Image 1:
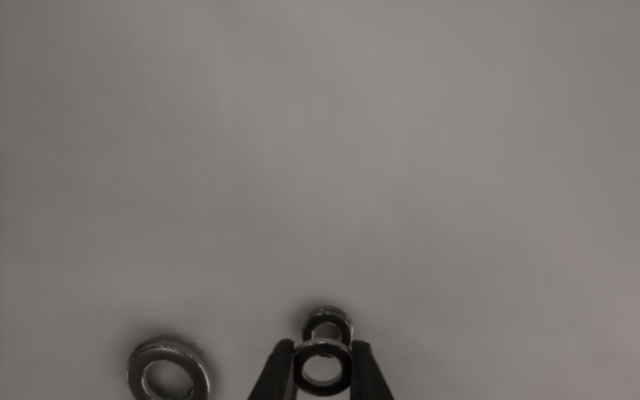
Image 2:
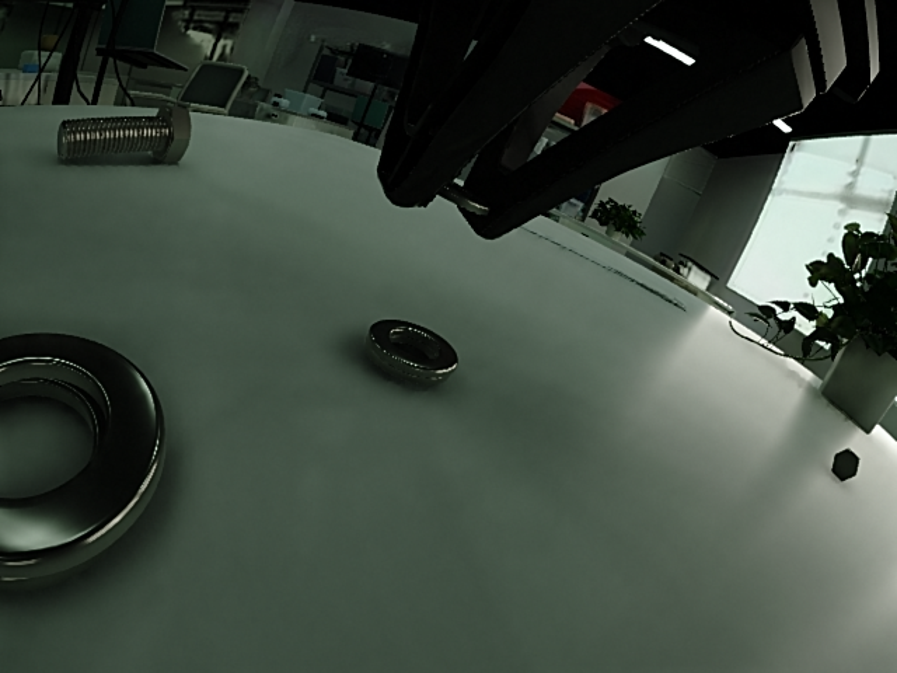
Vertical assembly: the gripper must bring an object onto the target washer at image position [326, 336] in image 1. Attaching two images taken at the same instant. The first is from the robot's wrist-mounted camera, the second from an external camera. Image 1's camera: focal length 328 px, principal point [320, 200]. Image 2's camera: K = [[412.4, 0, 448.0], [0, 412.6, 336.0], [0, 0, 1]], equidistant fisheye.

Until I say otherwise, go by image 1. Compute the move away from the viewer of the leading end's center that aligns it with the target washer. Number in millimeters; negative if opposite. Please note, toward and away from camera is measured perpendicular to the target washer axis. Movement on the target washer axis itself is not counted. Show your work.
Image 1: leading end at [322, 365], target washer at [326, 336]
Image 2: leading end at [445, 191], target washer at [415, 342]
Let g be the gap along the axis, d the offset away from image 1's camera, and s the offset to the right in image 1
s ≈ -0.4 mm
In image 1 it looks 7.8 mm out along the axis: 0.57 g + 0.82 d = 7.8
In image 2 it looks 30.7 mm out along the axis: 0.9 g - 0.36 d + 0.23 s = 30.7
Solving: g = 29.7 mm, d = -11.2 mm
Final answer: 11.2
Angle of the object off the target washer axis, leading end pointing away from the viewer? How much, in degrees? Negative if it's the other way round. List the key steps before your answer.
Leading end at [322, 365]
10 mm back along its center line: [322, 396]
If it were straight, that would be at [319, 392]
The difference has a component of 3.1 px away from the viewer
At about 3.3 px/mm, that's 3.1 / 3.3 = 0.9 mm
Its tail end leans asin(0.9 / 10) = 5° that way, so its leading end points toward the viewer
Final answer: -5
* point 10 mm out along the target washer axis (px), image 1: [324, 353]
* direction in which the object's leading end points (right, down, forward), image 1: [0.01, -0.31, 0.95]
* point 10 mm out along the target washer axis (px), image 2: [432, 299]
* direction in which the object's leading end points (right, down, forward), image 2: [-0.48, 0.78, 0.41]
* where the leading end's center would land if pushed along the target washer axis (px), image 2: [396, 315]
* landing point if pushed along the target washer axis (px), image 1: [328, 310]
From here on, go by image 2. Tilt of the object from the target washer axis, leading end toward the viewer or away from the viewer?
away
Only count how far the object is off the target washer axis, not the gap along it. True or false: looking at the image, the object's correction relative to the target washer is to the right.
True
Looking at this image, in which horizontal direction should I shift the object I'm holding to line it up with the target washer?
To the right.
